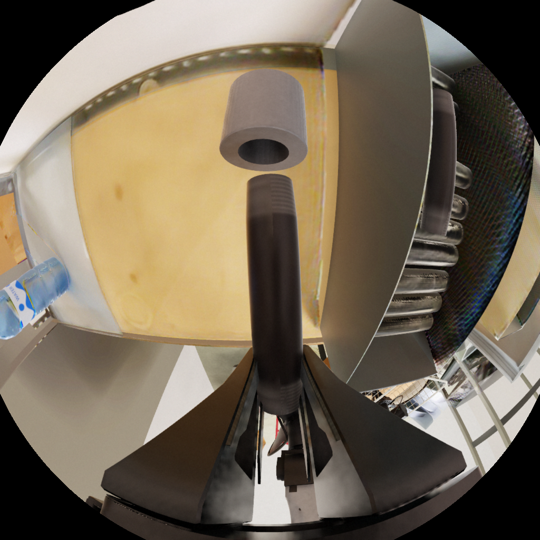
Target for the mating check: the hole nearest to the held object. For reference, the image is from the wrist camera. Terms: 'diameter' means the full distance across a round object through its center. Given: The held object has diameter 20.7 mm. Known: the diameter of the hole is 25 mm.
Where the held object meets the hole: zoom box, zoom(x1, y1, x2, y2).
zoom(130, 90, 430, 390)
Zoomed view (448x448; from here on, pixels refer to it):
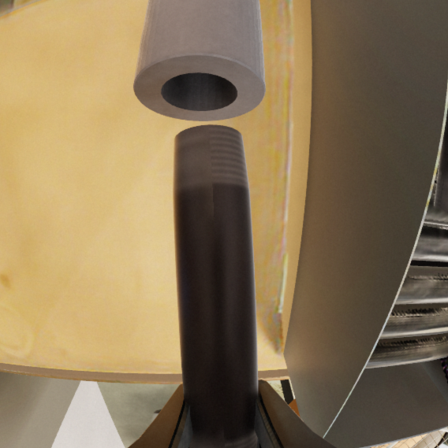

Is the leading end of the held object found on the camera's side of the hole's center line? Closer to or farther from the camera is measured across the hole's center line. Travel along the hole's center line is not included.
yes

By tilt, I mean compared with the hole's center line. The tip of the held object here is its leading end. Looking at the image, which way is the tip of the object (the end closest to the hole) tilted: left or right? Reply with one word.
left

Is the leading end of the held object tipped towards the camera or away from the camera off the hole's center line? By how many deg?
2 degrees away

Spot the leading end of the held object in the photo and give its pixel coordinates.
(208, 140)

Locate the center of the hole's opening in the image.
(199, 93)

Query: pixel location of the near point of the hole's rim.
(199, 72)

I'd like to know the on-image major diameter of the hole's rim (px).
76

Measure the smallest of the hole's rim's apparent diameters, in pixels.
38

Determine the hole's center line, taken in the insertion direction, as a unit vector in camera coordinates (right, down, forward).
[0.03, -1.00, -0.02]

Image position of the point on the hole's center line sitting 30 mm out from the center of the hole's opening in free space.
(195, 178)

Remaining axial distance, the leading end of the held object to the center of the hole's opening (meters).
0.0208 m

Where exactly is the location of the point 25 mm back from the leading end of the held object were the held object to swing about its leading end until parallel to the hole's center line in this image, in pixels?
(205, 226)

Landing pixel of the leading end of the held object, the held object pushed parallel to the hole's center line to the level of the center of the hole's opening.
(210, 80)
